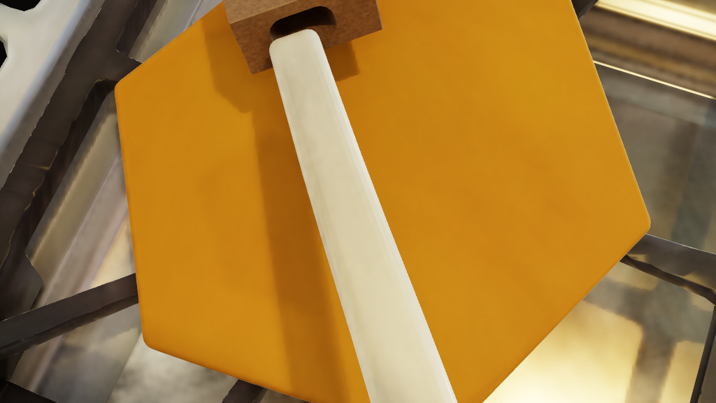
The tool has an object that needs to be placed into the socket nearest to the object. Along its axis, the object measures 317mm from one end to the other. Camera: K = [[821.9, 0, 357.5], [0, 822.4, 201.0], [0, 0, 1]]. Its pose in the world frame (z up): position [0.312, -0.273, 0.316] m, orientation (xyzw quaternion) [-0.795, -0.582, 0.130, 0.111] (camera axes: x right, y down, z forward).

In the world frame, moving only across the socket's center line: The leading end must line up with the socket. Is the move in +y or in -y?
+y
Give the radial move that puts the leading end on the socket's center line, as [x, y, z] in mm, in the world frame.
[0.4, 4.1, -2.0]
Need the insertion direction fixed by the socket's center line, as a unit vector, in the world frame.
[-0.97, -0.01, -0.24]
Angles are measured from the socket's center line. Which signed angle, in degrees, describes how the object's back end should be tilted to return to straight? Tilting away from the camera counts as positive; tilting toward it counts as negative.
+10°
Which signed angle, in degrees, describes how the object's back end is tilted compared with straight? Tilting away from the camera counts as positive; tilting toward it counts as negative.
-10°
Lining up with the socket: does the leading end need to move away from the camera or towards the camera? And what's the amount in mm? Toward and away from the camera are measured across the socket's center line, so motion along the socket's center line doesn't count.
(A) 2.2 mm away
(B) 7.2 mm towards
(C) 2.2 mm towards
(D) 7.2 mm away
A
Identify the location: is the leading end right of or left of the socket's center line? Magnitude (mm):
Left, 4.0 mm
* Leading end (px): [293, 41]
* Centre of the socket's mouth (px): [303, 29]
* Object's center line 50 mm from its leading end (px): [329, 151]
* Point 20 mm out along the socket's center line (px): [320, 76]
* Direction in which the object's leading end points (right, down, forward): [-0.23, -0.68, 0.69]
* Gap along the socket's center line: 5.5 mm
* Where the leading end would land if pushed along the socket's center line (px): [288, 28]
